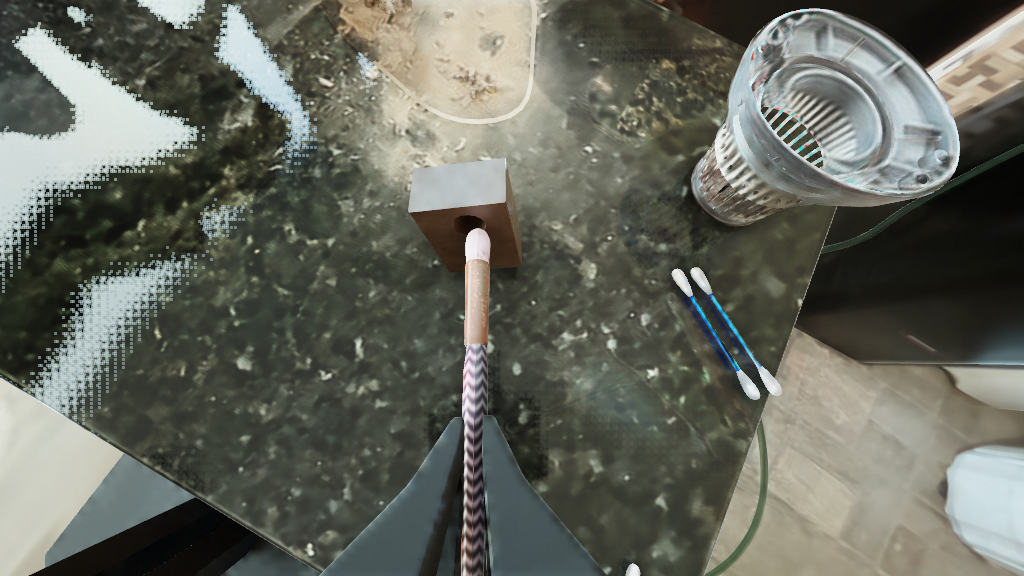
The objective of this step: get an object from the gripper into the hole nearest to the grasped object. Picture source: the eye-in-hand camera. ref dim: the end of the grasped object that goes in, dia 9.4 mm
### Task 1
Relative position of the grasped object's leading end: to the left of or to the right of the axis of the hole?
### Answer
Right
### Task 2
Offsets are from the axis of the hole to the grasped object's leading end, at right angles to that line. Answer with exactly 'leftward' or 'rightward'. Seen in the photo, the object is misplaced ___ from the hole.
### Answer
rightward
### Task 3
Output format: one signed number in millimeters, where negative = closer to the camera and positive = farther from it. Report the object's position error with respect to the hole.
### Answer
-2.0
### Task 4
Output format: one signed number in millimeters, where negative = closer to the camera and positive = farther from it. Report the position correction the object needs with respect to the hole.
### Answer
2.0
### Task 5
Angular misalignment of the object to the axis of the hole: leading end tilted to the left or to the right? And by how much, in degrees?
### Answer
0°
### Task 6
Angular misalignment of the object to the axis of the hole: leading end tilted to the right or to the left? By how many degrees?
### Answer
0°
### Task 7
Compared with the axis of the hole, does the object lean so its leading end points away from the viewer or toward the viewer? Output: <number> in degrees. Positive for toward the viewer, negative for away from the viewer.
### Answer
-1
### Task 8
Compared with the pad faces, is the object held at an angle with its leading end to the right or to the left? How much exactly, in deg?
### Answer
Right, 1°
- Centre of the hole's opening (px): (469, 225)
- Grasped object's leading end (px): (478, 229)
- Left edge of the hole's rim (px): (451, 224)
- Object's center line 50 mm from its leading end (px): (476, 356)
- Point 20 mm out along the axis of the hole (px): (467, 270)
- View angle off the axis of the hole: 55°
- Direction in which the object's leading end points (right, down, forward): [-0.03, -0.90, 0.43]
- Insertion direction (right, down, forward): [-0.02, -0.91, 0.41]
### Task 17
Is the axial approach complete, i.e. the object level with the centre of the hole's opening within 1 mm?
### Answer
No
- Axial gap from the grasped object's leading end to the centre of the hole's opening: 3.2 mm
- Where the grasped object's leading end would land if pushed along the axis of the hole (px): (478, 223)
